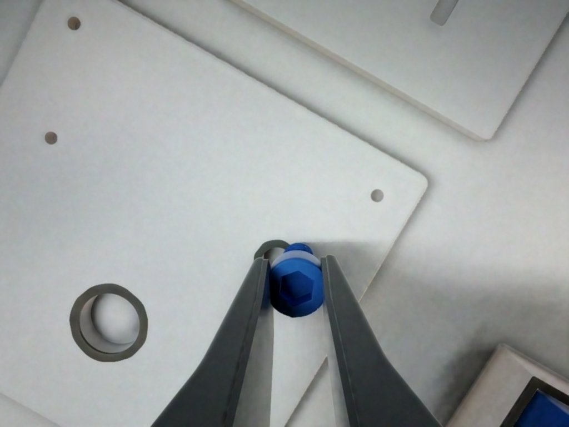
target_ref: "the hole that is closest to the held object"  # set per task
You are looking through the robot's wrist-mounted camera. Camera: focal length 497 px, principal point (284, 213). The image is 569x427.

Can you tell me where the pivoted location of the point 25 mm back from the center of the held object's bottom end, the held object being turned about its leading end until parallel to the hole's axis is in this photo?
(296, 279)
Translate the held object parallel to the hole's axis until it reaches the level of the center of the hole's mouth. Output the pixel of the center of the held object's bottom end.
(298, 256)
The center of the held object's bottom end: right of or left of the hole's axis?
Right
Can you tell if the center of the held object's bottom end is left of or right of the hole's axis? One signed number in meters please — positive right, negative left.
0.0056
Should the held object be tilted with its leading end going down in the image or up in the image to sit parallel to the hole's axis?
Down
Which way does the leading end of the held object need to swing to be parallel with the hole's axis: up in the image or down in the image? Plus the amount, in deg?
Down, 2 degrees
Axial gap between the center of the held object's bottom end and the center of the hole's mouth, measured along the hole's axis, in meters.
Can't tell exactly when looking along the axis: probably 0.0000 to 0.0120 m. A look from the side would settle it.
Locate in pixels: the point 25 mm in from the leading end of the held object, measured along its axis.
(296, 283)
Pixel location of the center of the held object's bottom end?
(298, 257)
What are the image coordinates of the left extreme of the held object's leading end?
(282, 257)
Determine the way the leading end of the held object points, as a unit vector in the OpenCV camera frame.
[0.04, -0.14, 0.99]
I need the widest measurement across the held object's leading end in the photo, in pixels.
32 px
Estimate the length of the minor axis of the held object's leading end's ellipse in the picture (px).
30 px
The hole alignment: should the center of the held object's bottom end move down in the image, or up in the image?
Down
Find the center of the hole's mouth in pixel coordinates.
(277, 263)
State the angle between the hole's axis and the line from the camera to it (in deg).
12 degrees
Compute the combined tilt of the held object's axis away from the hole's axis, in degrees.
2 degrees
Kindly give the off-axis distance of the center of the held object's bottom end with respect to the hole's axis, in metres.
0.0059 m
